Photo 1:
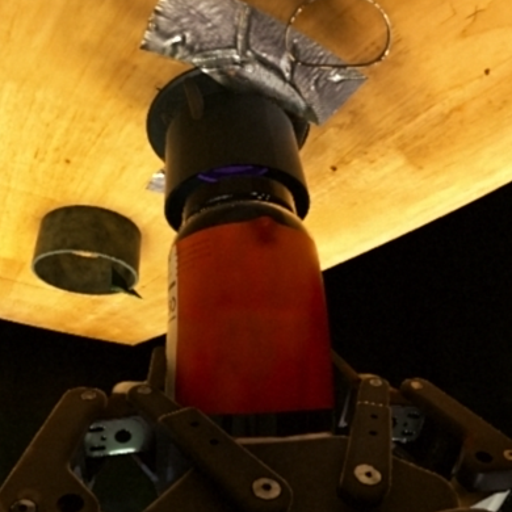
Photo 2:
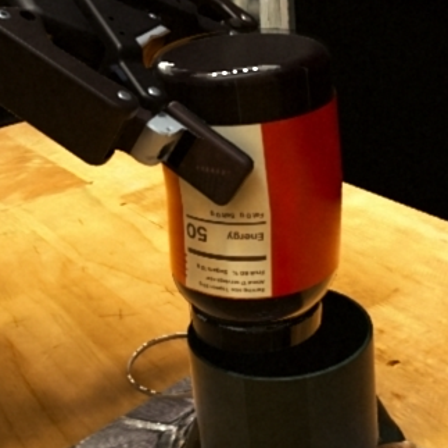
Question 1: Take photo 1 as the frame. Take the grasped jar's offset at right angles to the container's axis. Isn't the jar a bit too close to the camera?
Yes
